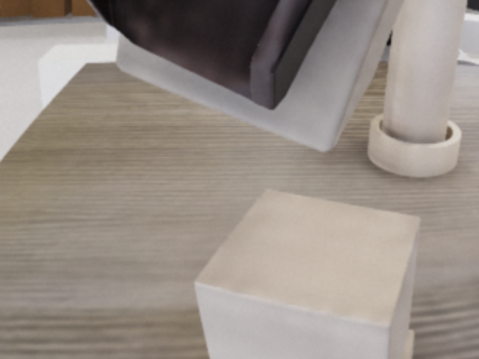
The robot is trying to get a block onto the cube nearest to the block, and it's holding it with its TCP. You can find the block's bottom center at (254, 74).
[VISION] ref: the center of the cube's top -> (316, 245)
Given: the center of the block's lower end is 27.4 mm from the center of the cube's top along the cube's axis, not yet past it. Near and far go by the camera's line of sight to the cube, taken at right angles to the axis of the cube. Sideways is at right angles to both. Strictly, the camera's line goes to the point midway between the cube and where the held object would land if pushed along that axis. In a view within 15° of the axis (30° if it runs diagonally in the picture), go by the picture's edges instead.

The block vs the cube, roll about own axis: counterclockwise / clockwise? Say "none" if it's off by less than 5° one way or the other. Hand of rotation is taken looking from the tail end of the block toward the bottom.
none

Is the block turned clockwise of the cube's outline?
No.

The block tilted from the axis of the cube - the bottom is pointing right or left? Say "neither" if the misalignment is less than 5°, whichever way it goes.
left

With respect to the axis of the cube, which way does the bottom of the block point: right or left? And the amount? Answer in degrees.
13° left

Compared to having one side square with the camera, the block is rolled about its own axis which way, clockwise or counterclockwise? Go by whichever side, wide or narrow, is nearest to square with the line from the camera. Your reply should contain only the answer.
clockwise

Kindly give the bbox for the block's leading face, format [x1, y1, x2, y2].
[107, 17, 372, 158]

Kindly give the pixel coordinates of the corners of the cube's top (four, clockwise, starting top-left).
(264, 185), (422, 215), (393, 326), (190, 280)

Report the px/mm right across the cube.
6.2

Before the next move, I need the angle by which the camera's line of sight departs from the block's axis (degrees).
67

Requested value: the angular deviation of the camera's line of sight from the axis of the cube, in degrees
54

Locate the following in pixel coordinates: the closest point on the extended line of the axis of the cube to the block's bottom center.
(321, 81)

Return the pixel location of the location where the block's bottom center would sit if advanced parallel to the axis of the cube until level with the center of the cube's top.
(258, 238)
